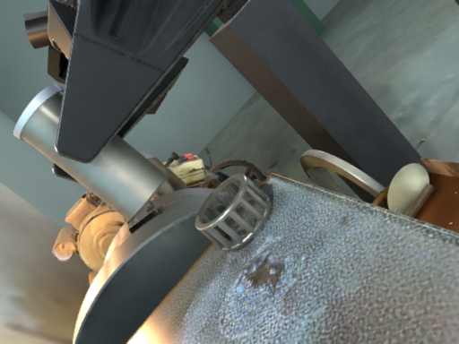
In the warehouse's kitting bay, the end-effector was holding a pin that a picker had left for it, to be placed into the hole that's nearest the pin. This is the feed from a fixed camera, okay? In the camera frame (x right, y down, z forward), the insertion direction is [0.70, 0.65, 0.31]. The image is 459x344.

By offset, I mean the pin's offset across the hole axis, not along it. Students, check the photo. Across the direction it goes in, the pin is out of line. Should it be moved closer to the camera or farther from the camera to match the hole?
Closer
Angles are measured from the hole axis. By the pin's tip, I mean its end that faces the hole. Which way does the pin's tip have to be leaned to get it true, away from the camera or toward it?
Away
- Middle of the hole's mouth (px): (219, 200)
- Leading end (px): (149, 198)
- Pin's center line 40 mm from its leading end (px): (52, 121)
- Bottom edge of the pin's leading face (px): (130, 221)
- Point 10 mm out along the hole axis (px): (198, 181)
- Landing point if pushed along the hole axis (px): (187, 230)
